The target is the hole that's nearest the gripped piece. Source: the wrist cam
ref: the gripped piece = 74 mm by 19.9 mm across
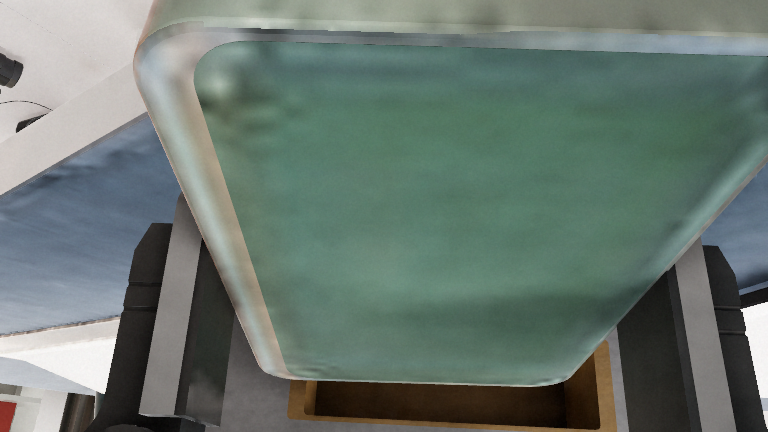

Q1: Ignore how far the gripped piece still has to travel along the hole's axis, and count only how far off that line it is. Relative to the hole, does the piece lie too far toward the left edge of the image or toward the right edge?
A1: It lies too far toward the left edge.
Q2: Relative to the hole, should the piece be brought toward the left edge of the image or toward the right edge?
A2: It should be brought toward the right edge.
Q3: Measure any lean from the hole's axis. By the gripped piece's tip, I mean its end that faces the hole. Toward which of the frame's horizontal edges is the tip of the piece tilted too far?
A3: Toward the bottom edge
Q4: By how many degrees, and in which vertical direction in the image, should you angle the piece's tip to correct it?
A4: 9° up
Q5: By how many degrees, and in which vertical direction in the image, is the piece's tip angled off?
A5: 9° down
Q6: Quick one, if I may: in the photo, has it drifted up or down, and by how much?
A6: Up, 7 mm
